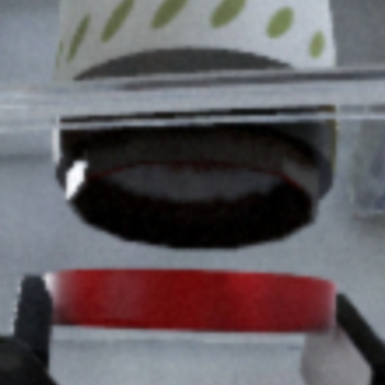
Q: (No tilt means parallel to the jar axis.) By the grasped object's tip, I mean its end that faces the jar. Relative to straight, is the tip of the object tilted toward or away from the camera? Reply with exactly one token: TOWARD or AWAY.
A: TOWARD
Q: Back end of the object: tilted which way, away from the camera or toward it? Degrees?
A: Away from the camera, 11°
